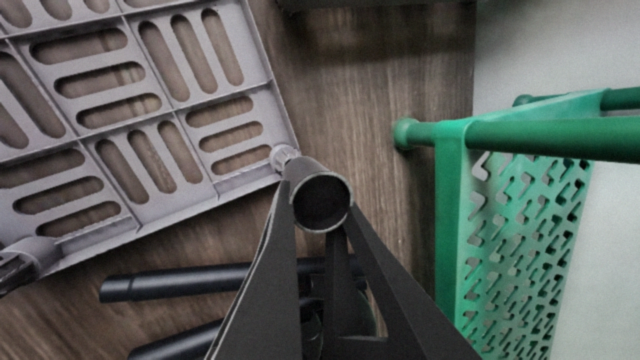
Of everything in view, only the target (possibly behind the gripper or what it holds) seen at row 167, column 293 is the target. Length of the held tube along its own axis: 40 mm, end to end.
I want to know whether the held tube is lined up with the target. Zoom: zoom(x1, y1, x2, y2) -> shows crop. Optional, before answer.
zoom(260, 130, 360, 230)
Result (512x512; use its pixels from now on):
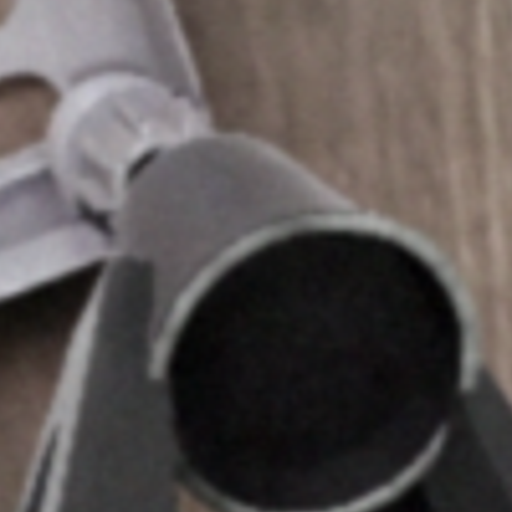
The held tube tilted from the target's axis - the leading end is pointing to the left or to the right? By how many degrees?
right, 1.6°
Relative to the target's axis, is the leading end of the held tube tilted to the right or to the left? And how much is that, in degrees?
right, 1.6°
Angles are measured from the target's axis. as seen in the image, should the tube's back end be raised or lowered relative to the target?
it should be raised.
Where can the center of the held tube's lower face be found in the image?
(215, 228)
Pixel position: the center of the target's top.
(169, 189)
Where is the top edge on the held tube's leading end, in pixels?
(215, 129)
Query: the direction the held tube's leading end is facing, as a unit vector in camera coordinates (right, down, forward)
[-0.29, -0.32, 0.90]
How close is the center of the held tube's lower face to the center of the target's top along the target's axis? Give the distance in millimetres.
Hard to tell from this far: roughly 21 to 36 mm. A closer look would help.
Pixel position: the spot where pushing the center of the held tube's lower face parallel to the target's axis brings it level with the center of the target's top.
(170, 190)
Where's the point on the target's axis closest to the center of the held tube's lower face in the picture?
(212, 227)
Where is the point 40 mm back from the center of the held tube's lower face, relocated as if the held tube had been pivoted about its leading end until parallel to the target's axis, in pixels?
(337, 333)
